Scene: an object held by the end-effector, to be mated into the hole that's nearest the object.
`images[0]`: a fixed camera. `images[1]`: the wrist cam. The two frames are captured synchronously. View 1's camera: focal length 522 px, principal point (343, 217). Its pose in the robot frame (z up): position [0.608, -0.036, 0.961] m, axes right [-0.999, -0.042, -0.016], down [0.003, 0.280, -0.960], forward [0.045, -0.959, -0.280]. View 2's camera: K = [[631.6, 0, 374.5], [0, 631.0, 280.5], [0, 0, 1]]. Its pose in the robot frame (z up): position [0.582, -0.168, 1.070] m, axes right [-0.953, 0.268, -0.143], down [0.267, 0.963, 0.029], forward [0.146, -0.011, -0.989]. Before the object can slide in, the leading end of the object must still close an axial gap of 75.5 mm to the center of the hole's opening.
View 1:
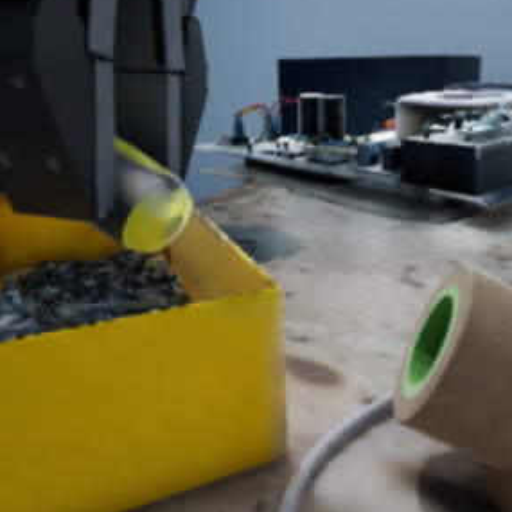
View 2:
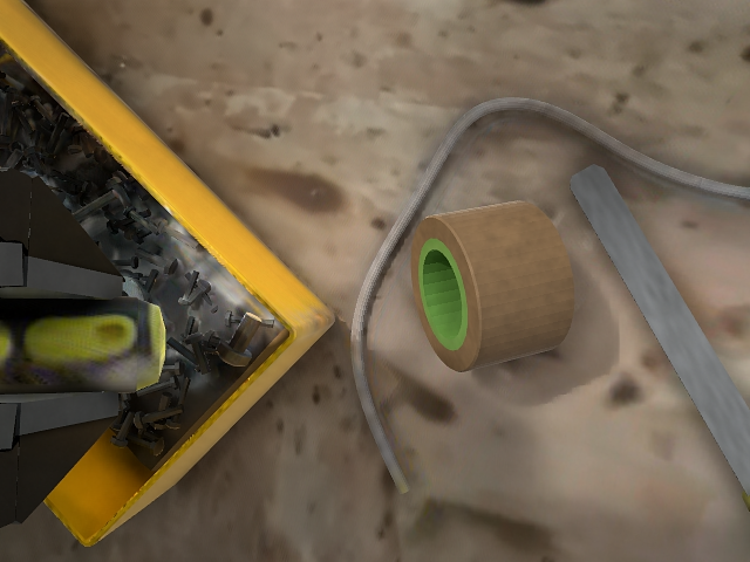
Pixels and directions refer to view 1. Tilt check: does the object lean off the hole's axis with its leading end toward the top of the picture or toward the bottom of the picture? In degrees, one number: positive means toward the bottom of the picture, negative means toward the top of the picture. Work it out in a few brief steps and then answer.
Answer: Leading end at (173, 226)
10 mm back along its center line: (144, 207)
If it were straight, that would be at (139, 211)
The difference has a component of 5.5 px toward the top of the picture
At about 3.71 px/mm, that's 5.5 / 3.71 = 1.5 mm
Its rear end leans asin(1.5 / 10) = 9° that way, so its leading end points toward the bottom of the picture
=> 9
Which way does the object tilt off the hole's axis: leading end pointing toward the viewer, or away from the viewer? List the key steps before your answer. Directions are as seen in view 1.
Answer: If it were straight, the object would be seen about 105° from end-on
It's seen about 114° from end-on
Its rear end leans 114 - 105 = 9° away from the viewer, so its leading end points toward the viewer
=> Toward
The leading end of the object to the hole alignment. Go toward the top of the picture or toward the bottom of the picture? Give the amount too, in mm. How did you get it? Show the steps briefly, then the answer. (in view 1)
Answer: Leading end at (173, 226), hole at (429, 339)
Gap along the axis ≈ 75.5 mm
Pushed straight in, it lands at (424, 345)
Its miss has a component of 7.0 px toward the bottom of the picture
Scale that way ≈ 3.74 px/mm
Offset = 7.0 / 3.74 = 1.9 mm
=> Up, 1.9 mm
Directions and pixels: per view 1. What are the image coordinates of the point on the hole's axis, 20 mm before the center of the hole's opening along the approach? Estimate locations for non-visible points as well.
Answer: (362, 308)
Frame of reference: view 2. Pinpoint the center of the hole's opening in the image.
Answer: (441, 294)
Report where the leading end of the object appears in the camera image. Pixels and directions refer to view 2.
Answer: (164, 344)
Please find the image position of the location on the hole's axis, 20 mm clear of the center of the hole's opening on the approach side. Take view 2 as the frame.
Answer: (375, 308)
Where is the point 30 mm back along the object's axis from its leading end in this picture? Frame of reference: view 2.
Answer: (31, 346)
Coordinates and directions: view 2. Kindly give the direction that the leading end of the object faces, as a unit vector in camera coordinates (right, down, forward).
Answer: [0.94, 0.02, 0.35]
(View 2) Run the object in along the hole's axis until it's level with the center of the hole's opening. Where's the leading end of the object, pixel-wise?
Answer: (435, 287)
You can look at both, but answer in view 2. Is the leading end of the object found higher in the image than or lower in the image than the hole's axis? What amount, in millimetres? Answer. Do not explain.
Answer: Higher, 2.2 mm
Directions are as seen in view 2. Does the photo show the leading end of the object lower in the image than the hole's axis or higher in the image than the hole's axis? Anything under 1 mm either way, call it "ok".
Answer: Higher
